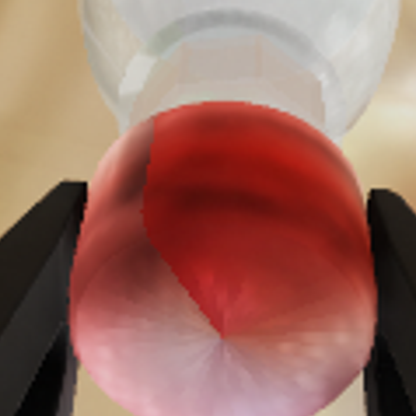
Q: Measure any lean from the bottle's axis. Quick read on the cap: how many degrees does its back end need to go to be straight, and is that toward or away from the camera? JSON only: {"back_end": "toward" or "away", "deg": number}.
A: {"back_end": "toward", "deg": 10.0}
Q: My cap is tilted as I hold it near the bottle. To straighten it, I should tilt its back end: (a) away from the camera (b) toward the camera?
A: b
